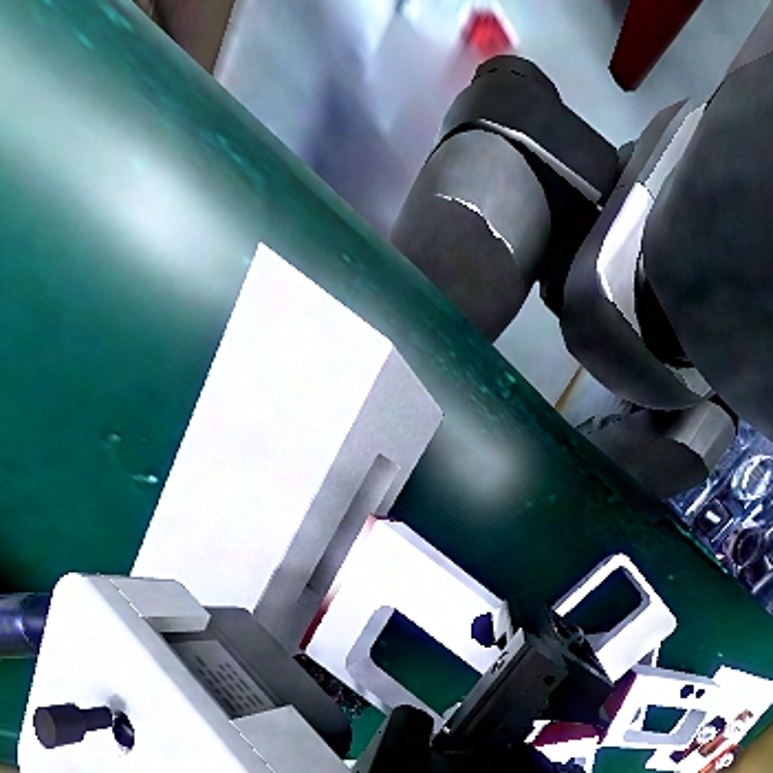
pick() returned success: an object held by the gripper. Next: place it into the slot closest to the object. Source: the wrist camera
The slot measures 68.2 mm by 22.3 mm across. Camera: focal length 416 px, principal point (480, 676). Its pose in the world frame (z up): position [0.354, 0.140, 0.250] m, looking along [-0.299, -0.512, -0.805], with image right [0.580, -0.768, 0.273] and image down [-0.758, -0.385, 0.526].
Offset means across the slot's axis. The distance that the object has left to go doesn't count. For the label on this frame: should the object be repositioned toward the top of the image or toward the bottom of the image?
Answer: Top
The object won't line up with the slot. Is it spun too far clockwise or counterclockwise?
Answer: It's spun 4.5° too far counterclockwise.
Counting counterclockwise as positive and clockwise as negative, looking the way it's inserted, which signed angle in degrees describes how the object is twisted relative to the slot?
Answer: 4.5°
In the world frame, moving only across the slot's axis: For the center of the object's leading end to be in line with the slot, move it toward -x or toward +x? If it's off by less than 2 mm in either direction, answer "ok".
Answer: +x
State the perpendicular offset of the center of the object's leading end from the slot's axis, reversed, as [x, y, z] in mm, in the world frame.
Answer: [16.5, -1.9, -2.9]
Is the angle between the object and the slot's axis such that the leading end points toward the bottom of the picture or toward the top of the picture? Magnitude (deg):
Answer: Up, 1.0°
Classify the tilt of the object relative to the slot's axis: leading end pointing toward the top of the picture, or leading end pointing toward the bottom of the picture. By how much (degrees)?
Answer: Up, 1.0°
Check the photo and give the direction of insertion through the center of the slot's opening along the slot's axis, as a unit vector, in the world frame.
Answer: [0.00, 0.84, -0.54]
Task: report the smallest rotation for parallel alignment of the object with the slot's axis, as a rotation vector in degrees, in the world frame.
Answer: [1, 0, 1]
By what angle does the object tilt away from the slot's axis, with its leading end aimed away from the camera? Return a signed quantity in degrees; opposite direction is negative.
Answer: +0.7
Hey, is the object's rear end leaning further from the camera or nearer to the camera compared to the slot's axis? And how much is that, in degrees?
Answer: Nearer, 0.7°
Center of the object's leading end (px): (344, 583)
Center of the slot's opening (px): (348, 535)
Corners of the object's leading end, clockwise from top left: (369, 513), (392, 517), (324, 637), (298, 647)
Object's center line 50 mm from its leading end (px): (437, 657)
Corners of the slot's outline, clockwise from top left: (378, 452), (400, 467), (324, 600), (295, 603)
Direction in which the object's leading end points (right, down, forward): [-0.78, -0.62, 0.01]
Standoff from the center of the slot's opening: 10.2 mm
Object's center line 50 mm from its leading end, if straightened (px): (439, 655)
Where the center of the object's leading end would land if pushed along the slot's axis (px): (325, 568)
